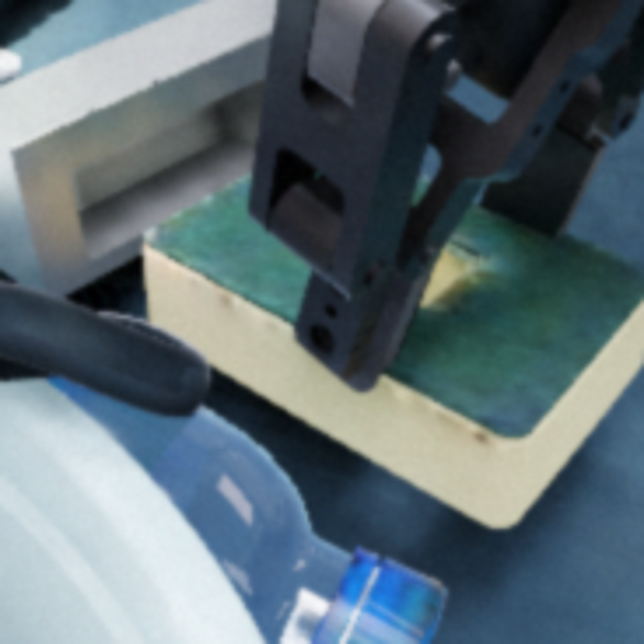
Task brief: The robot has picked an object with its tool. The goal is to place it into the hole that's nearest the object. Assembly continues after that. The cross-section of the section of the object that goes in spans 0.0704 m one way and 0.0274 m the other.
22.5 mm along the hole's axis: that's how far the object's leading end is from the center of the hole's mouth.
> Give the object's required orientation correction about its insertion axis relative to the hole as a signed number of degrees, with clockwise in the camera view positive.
-3°
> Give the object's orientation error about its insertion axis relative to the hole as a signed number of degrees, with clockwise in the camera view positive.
3°
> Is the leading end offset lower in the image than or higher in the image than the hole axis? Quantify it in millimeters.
9.0 mm lower
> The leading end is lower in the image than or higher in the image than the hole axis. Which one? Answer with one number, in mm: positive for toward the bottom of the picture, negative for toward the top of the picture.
+9.0
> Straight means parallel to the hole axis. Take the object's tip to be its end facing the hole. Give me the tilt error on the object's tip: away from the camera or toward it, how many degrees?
Toward the camera, 8°
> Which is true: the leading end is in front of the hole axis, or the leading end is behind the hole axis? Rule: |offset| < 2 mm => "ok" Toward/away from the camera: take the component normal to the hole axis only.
Behind
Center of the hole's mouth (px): (183, 164)
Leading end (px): (232, 224)
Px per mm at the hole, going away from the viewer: 2.7
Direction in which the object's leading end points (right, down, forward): [-0.78, -0.36, 0.52]
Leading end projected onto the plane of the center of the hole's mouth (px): (181, 199)
